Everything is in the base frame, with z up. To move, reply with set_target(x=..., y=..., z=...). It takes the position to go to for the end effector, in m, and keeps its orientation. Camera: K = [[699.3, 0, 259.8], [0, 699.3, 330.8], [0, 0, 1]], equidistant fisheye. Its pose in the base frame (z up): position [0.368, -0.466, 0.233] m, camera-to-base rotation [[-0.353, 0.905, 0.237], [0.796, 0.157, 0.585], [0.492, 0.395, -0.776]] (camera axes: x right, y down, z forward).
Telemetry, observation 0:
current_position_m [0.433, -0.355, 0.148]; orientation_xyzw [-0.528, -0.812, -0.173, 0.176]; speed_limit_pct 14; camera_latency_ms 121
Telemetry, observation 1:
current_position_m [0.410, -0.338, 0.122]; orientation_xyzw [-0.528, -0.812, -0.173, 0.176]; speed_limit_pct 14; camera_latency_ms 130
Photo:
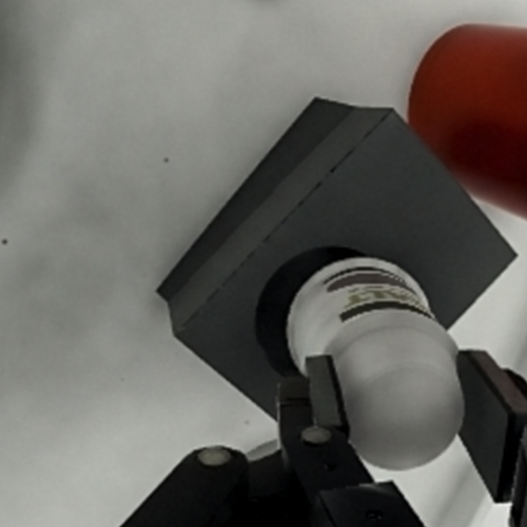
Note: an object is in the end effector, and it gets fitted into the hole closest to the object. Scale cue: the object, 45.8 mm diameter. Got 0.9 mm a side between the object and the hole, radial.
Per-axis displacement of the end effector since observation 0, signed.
[-0.023, 0.017, -0.026]

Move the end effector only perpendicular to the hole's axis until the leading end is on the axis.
set_target(x=0.412, y=-0.346, z=0.119)
